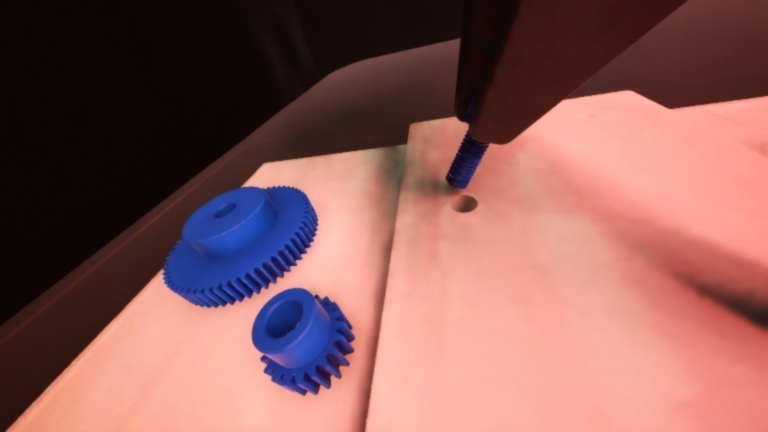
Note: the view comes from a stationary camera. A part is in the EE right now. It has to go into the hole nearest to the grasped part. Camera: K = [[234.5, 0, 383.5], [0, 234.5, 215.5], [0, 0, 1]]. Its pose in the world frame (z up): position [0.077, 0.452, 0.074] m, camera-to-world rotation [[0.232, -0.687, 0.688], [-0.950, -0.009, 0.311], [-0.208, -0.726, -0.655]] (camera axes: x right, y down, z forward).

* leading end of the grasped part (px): (455, 182)
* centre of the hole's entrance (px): (463, 203)
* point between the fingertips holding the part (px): (481, 132)
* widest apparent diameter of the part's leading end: 24 px
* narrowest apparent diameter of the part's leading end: 10 px
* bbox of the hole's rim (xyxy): [449, 195, 477, 212]
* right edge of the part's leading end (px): (467, 186)
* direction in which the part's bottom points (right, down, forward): [-0.22, 0.74, 0.63]
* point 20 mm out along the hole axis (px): (464, 148)
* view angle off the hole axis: 50°
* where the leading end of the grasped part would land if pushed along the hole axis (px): (455, 190)
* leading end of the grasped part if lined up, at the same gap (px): (463, 194)
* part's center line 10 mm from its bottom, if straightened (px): (455, 157)
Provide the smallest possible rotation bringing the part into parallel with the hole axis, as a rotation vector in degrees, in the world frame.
[-24, -8, 0]
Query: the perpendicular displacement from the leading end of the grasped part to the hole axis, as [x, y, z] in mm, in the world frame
[-7.0, -2.5, 0.0]
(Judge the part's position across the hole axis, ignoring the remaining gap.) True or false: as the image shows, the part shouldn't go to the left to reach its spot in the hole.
True
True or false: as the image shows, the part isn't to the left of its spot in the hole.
False
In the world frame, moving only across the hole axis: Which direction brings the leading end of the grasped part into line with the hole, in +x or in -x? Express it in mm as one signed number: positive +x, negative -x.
-7.0
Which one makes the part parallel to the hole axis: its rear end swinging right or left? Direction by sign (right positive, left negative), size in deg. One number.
-24
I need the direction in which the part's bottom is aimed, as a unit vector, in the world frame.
[-0.13, 0.40, -0.91]
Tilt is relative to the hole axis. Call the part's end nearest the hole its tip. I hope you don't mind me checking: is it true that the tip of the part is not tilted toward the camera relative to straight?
No
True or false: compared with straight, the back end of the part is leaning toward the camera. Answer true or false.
false
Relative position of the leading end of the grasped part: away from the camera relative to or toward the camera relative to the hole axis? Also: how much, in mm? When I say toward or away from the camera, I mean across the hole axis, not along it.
7.0 mm away
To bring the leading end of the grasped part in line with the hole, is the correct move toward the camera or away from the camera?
toward
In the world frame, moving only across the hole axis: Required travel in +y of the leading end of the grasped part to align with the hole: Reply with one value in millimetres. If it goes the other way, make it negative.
-2.5
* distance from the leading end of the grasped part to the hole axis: 7.4 mm
